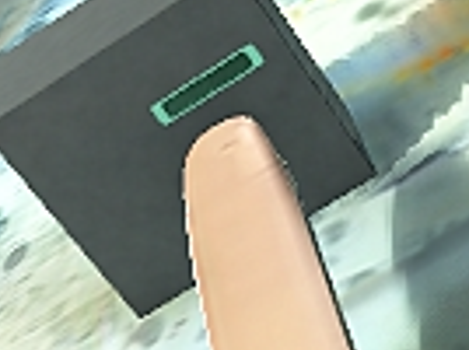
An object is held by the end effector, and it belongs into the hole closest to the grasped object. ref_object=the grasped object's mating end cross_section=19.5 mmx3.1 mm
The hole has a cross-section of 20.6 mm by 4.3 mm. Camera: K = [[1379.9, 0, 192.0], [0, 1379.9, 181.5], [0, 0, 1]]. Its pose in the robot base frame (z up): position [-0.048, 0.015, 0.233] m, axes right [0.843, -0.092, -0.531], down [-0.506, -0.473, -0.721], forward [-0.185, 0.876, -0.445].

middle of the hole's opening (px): (207, 85)
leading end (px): (219, 132)
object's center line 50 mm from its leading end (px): (262, 278)
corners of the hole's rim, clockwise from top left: (159, 104), (244, 50), (255, 65), (171, 119)
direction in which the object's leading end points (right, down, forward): [-0.12, -0.51, 0.85]
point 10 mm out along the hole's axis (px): (212, 105)
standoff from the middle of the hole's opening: 1.70 cm
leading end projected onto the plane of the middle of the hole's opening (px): (210, 95)
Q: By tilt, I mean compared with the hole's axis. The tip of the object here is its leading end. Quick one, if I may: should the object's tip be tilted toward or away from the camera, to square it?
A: Away
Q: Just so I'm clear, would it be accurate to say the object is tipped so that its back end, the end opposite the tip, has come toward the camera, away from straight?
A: No
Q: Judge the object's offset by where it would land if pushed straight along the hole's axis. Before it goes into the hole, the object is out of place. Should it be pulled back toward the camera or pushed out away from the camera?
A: Pulled back
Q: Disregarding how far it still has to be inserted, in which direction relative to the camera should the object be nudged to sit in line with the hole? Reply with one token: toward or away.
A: toward
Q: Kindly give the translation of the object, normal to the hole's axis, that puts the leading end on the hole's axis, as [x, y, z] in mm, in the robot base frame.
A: [0.6, 0.0, 2.3]
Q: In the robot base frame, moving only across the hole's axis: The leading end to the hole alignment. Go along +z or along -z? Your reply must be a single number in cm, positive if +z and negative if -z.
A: 0.23
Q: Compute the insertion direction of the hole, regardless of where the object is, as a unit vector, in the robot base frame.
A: [0.00, 1.00, 0.00]
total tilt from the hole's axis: 3°
